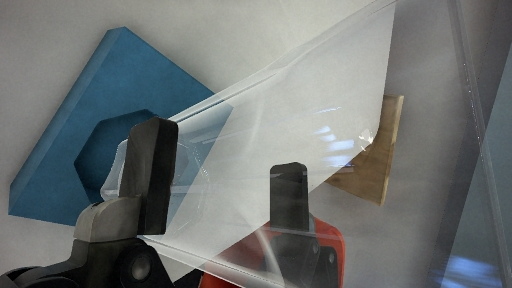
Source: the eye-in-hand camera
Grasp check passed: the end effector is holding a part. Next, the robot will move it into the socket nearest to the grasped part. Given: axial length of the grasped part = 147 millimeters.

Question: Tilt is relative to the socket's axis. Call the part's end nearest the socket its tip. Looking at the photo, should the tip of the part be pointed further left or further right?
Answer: It should be pointed further right.
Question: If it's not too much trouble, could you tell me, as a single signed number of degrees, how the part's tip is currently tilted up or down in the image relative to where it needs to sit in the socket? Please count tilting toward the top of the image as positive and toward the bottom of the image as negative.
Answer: -20°
